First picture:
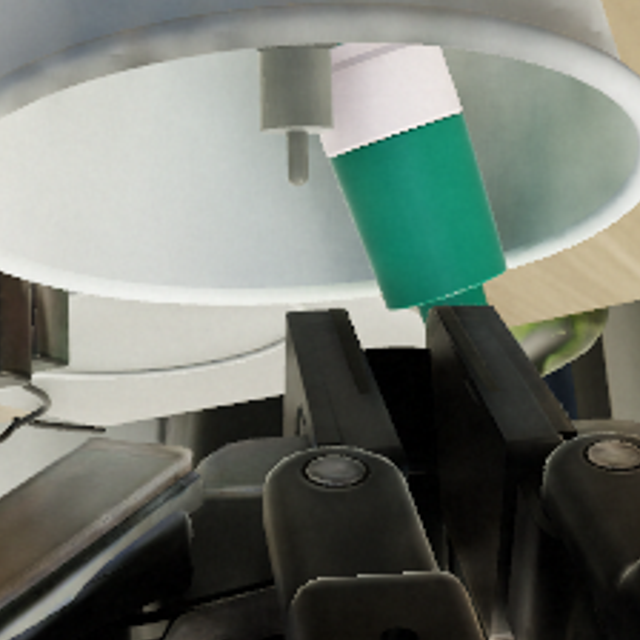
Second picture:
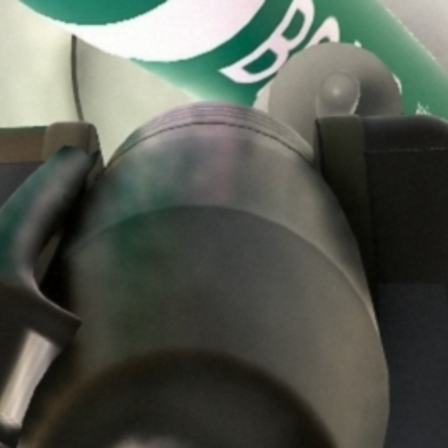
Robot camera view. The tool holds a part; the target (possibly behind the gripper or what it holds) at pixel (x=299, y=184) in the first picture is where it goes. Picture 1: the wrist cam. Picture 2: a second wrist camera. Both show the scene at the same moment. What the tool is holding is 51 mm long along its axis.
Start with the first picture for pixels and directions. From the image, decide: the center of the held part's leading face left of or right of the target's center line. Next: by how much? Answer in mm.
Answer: 8.0 mm right
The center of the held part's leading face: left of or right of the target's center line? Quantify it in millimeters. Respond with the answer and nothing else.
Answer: 8.0 mm right
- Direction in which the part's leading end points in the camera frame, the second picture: [0.08, 0.01, 1.00]
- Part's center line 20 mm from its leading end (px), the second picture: (206, 288)
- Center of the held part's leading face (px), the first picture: (382, 357)
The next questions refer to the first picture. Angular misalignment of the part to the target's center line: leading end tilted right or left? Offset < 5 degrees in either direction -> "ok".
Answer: ok
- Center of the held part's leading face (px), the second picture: (215, 222)
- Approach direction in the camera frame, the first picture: [-0.03, -0.93, 0.37]
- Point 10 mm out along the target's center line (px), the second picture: (347, 106)
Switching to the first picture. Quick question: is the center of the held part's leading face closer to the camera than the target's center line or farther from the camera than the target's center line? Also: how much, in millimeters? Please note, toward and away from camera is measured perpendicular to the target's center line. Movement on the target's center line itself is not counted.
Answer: 3.2 mm closer
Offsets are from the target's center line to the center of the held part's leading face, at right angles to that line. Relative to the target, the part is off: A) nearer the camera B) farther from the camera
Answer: A
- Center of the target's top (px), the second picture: (339, 91)
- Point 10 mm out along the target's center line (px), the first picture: (305, 263)
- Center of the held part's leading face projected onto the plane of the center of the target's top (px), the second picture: (225, 164)
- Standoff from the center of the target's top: 23.0 mm
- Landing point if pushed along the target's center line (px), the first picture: (364, 169)
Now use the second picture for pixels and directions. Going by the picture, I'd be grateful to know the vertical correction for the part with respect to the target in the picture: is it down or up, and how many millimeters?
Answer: Up, 4.7 mm
